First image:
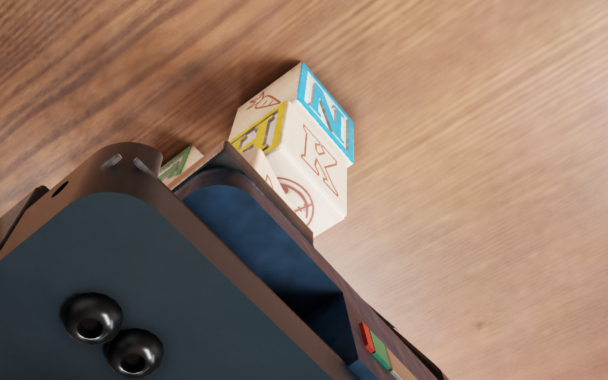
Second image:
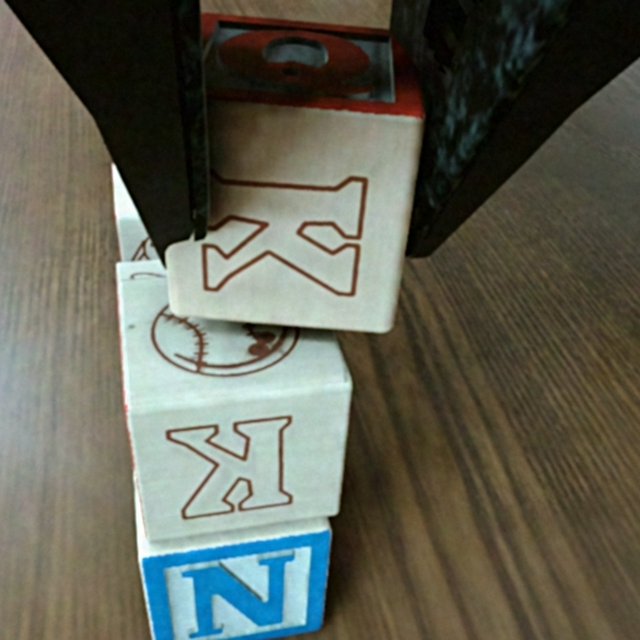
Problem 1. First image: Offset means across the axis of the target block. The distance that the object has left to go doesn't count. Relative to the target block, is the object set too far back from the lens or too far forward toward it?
Too far forward toward the lens, 2.3 mm.

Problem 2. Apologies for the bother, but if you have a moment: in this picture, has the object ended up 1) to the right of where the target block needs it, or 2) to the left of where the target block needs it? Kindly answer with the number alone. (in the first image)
2

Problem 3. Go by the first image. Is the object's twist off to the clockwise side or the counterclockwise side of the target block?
clockwise

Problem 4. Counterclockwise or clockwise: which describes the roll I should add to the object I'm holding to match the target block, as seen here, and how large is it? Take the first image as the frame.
Counterclockwise, 15°.

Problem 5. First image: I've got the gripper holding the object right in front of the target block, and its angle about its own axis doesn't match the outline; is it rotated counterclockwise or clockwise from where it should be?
It's rotated 15° clockwise from where it should be.
